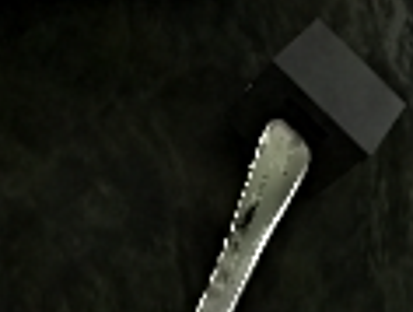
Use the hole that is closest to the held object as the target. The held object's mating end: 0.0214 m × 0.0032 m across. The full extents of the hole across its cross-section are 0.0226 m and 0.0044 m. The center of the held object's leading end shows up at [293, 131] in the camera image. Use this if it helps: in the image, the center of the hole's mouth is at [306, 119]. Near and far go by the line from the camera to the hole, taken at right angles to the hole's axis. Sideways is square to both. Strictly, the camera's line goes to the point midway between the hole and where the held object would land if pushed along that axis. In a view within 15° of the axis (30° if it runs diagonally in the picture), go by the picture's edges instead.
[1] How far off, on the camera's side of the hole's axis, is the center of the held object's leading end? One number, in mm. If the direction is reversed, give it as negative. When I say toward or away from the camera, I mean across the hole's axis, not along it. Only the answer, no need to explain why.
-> +3.1
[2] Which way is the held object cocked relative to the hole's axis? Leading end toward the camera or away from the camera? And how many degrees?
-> 12° away
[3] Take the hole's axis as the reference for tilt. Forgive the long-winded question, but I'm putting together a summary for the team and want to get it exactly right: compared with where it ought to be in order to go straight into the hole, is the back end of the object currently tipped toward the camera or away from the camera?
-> Toward
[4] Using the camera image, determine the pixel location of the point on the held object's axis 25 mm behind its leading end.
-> [275, 172]
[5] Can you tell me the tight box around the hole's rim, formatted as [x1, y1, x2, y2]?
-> [284, 98, 328, 140]
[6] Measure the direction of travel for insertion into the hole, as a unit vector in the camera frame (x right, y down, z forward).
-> [0.47, -0.51, 0.72]
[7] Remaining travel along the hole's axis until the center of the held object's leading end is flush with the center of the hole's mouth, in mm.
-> 12.5 mm
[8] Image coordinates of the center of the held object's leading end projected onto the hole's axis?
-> [290, 137]
